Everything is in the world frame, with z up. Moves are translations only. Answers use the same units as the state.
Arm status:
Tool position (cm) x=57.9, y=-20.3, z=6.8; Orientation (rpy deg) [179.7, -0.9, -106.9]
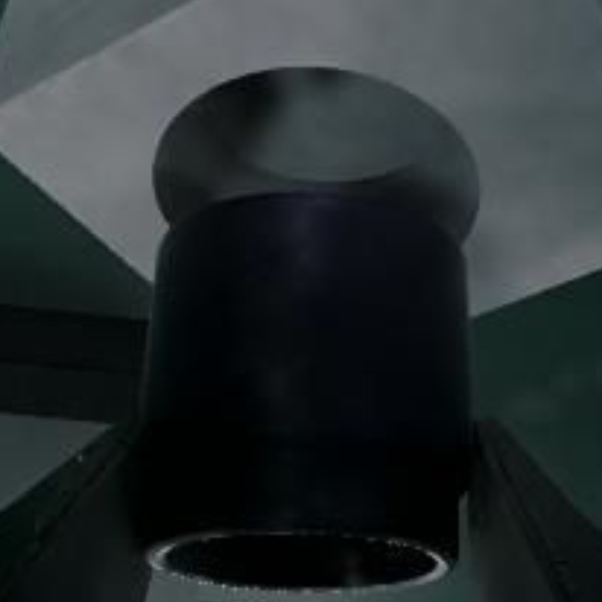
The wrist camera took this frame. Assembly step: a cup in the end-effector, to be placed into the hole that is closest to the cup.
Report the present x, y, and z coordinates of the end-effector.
x=57.9, y=-20.3, z=6.8
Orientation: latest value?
[179.7, -0.9, -106.9]
